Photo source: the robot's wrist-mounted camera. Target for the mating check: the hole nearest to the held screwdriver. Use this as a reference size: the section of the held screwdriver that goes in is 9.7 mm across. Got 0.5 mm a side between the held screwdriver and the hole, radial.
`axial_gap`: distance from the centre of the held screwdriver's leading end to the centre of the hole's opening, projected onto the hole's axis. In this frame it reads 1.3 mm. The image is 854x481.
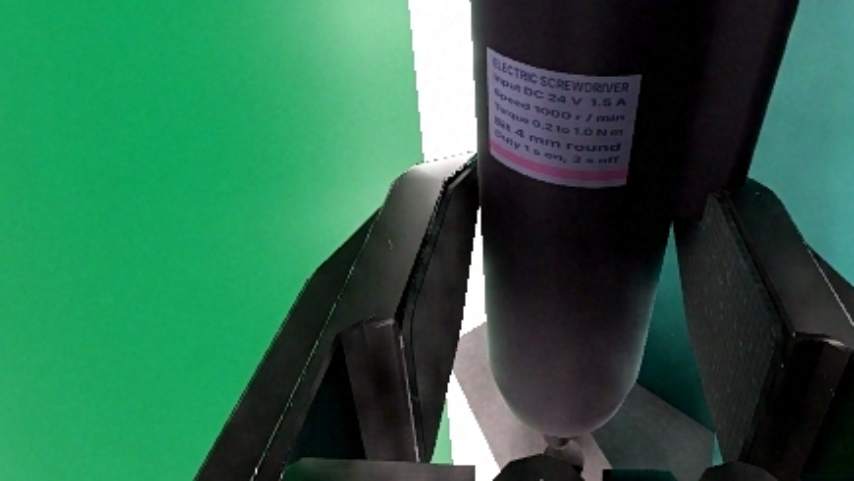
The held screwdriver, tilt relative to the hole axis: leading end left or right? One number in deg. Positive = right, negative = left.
-11

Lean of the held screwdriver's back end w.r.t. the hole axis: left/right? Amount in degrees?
11 deg right

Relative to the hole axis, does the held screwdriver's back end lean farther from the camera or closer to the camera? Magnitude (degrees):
1 deg farther

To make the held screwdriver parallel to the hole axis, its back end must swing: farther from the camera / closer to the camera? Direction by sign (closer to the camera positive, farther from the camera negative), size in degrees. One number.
1

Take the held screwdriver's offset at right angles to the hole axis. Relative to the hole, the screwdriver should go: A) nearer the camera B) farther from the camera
A

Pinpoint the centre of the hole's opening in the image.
(563, 460)

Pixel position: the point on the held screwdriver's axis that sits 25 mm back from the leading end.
(561, 375)

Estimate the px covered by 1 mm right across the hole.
4.1

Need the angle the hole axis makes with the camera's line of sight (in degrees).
21

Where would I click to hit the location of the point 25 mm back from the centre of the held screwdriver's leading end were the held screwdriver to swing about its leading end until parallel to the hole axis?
(542, 384)

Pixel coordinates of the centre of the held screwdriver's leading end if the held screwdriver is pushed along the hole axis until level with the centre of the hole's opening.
(557, 433)
